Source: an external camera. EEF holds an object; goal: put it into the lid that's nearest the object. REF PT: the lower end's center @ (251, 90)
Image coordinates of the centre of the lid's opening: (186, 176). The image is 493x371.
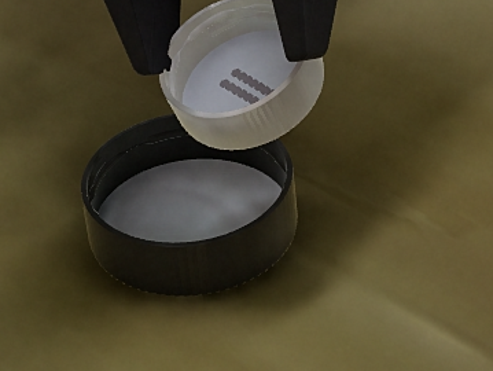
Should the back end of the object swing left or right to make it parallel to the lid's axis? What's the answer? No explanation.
right

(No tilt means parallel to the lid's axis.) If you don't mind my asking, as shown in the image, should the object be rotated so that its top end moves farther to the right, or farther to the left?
Its top end should move 15° farther to the right.

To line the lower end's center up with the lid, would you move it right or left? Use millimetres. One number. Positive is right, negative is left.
-14.9

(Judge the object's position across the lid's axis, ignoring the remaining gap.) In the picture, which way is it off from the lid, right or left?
right

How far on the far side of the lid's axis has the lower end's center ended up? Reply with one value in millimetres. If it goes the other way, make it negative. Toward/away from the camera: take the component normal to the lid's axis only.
-15.4

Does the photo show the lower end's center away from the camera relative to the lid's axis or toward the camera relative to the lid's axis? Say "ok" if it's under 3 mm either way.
toward

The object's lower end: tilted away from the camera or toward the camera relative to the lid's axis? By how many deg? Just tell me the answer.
10 degrees away

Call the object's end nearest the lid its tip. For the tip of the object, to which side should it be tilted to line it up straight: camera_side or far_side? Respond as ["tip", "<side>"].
["tip", "camera_side"]
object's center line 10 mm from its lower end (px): (234, 57)
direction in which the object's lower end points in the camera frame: [0.36, 0.61, 0.71]
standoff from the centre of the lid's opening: 31.8 mm
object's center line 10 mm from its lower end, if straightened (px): (247, 48)
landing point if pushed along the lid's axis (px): (266, 216)
